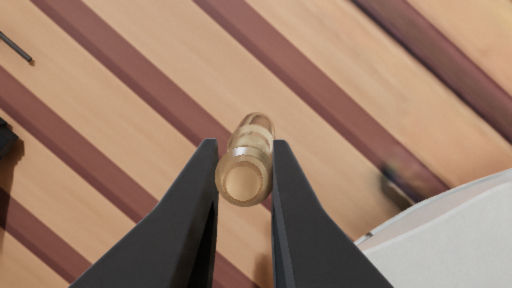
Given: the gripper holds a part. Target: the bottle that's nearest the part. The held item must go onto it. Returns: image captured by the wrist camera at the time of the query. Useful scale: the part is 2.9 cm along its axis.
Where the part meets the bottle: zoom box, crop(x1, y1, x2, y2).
crop(170, 90, 310, 230)
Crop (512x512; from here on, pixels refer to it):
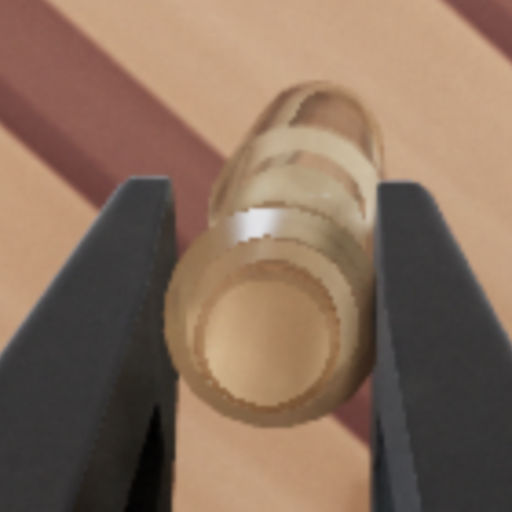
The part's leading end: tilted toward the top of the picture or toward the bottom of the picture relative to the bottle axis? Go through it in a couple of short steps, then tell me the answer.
Leading end at (279, 302)
20 mm back along its center line: (270, 327)
If it were straight, that would be at (260, 363)
The difference has a component of 36.0 px toward the top of the picture
At about 16.68 px/mm, that's 36.0 / 16.68 = 2.2 mm
Its rear end leans asin(2.2 / 20) = 6° that way, so its leading end points toward the bottom of the picture
=> Down
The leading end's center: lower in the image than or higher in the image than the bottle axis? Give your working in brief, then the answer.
Leading end at (279, 302), bottle at (292, 238)
Gap along the axis ≈ 2.8 mm
Pushed straight on, it lands at (281, 294)
Its miss has a component of 55.9 px toward the bottom of the picture
Scale that way ≈ 13.89 px/mm
Offset = 55.9 / 13.89 = 4.0 mm
=> Lower
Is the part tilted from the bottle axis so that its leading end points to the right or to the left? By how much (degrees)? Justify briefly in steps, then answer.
Leading end at (279, 302)
20 mm back along its center line: (270, 327)
If it were straight, that would be at (260, 363)
The difference has a component of 10.1 px to the right
At about 16.96 px/mm, that's 10.1 / 16.96 = 0.6 mm
Its rear end leans asin(0.6 / 20) = 2° that way, so its leading end points to the left
=> Left, 2 degrees
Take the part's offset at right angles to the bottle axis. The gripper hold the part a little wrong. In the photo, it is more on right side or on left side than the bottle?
Left side
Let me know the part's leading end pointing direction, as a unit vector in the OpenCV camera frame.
[0.01, -0.02, 1.00]
